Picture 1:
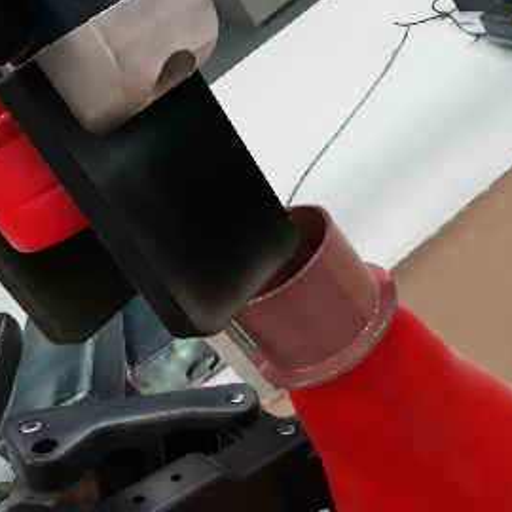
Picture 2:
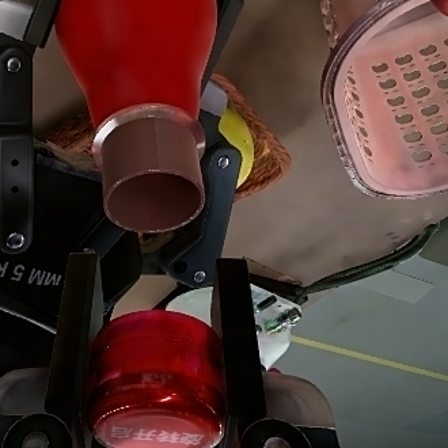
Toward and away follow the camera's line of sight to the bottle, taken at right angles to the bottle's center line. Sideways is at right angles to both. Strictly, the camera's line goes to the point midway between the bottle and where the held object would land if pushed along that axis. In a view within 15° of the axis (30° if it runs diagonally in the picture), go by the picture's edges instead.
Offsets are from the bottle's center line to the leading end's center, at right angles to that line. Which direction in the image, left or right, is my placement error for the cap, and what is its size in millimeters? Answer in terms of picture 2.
Left, 3 mm
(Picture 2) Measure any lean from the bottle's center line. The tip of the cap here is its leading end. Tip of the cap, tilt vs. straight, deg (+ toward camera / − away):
-8°
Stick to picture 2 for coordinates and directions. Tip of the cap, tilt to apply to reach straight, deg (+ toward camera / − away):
8°
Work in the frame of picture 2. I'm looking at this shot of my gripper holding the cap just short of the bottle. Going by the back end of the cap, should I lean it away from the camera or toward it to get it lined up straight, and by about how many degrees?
Away from the camera, 8°
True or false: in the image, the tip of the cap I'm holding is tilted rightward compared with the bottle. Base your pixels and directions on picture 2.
True
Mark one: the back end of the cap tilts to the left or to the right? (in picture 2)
left
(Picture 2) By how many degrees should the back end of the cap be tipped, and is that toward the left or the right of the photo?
5°, toward the right.
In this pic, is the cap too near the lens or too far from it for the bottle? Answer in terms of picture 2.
Too far
